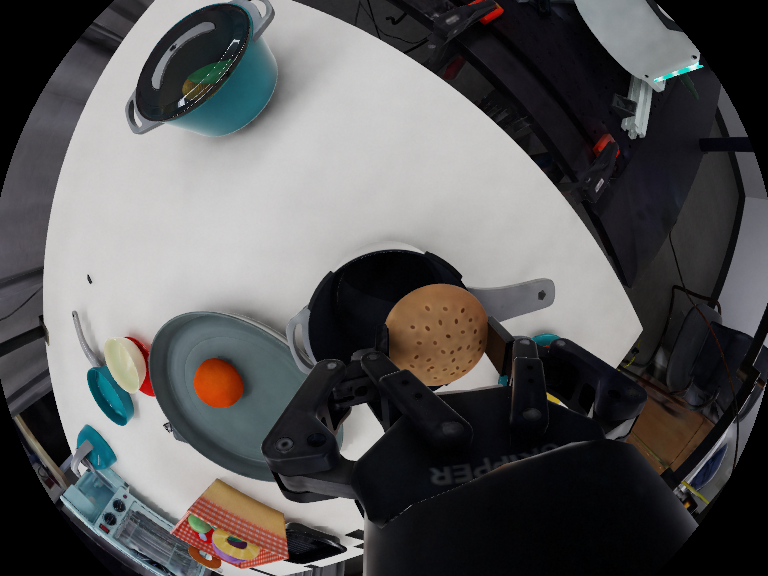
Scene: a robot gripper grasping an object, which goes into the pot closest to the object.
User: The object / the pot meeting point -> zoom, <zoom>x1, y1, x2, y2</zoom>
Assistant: <zoom>230, 140, 620, 530</zoom>
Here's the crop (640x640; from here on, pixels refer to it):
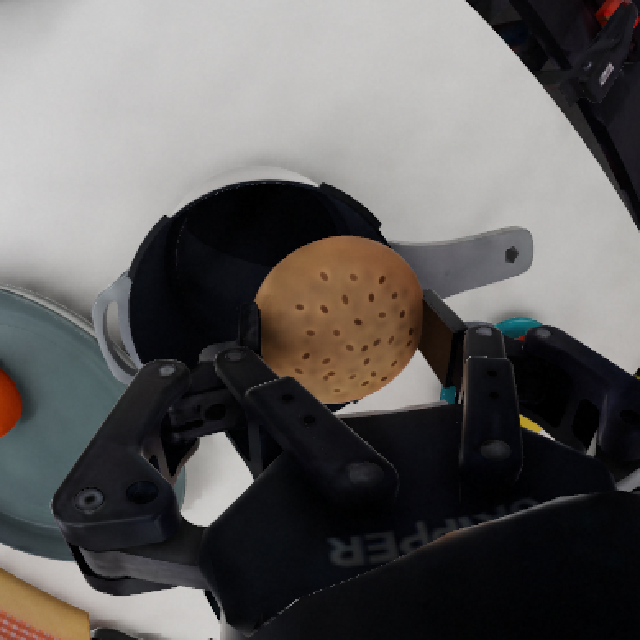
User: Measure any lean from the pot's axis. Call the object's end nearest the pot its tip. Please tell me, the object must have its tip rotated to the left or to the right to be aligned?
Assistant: To the left.
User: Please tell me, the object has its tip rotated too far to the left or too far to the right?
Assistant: Too far to the right.
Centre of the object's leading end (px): (337, 319)
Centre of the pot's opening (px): (268, 321)
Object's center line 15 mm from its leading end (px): (344, 339)
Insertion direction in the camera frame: [-0.04, -0.27, 0.96]
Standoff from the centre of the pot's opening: 9.6 mm
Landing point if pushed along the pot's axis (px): (332, 309)
